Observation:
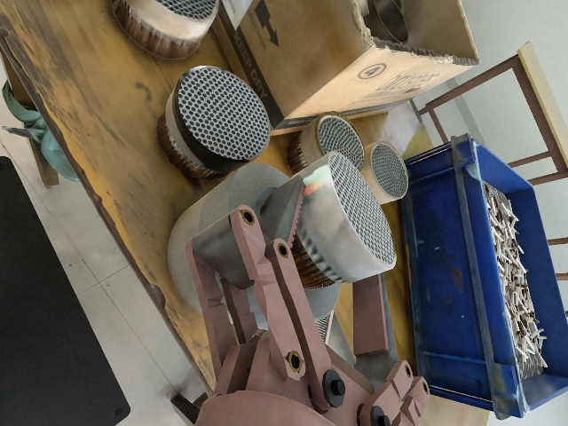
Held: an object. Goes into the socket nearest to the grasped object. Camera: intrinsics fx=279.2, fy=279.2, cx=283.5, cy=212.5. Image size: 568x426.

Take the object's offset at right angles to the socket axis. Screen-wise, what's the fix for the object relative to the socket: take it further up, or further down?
Take it further up on the screen.

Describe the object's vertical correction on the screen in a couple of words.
Move it up

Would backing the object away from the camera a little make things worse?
No

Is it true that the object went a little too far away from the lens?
No

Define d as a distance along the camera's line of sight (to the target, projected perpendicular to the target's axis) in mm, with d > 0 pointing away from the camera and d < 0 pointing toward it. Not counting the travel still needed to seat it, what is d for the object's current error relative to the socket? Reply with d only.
-7.1
